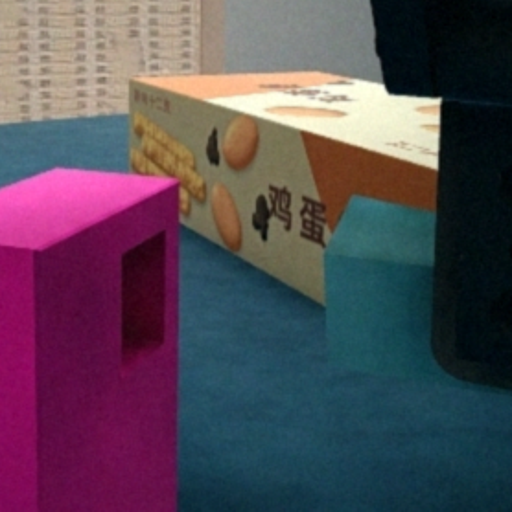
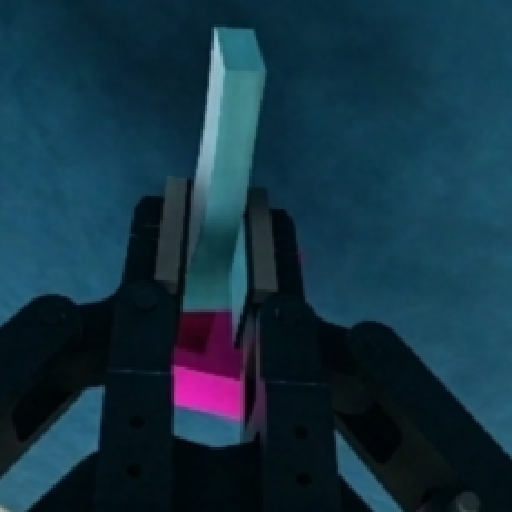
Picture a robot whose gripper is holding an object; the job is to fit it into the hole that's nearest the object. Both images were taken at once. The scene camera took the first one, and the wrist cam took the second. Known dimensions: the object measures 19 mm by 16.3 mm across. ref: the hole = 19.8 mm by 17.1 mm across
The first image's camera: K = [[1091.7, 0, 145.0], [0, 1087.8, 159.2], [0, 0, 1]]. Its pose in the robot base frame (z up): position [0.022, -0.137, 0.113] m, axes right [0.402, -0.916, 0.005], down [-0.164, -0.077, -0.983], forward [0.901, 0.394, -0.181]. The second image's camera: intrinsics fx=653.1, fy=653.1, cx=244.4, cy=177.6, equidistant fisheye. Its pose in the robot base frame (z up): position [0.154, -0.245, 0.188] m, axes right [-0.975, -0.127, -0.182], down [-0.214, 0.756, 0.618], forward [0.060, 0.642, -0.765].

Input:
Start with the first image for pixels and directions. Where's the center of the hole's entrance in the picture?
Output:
[144, 301]
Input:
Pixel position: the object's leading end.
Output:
[340, 279]
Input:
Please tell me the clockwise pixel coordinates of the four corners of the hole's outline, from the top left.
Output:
[121, 254], [165, 228], [164, 342], [121, 378]
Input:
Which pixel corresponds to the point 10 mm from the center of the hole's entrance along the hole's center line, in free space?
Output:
[202, 309]
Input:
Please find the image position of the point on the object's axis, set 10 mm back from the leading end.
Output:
[411, 289]
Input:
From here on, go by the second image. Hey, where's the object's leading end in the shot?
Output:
[198, 284]
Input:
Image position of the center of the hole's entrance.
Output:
[185, 325]
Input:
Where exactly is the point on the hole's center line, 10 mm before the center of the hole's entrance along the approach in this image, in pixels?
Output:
[187, 306]
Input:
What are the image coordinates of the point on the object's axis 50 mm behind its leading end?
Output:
[217, 145]
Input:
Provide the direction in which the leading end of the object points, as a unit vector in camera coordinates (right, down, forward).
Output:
[-0.14, 0.76, 0.63]
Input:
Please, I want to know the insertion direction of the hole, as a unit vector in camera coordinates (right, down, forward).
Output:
[-0.13, 0.76, 0.64]
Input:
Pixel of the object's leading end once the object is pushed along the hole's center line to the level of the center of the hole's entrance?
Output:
[191, 348]
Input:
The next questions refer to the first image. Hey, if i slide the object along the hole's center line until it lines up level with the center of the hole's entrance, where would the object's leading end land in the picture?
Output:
[134, 254]
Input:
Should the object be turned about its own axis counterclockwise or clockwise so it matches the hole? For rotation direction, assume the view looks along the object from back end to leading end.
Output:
clockwise
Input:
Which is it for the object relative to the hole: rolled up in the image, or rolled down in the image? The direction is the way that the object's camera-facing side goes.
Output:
down
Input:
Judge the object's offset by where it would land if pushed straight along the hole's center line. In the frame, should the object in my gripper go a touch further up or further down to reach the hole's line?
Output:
down
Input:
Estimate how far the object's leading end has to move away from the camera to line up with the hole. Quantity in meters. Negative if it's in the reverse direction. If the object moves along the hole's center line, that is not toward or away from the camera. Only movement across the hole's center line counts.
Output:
0.0065
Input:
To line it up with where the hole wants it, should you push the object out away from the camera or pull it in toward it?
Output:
Push out
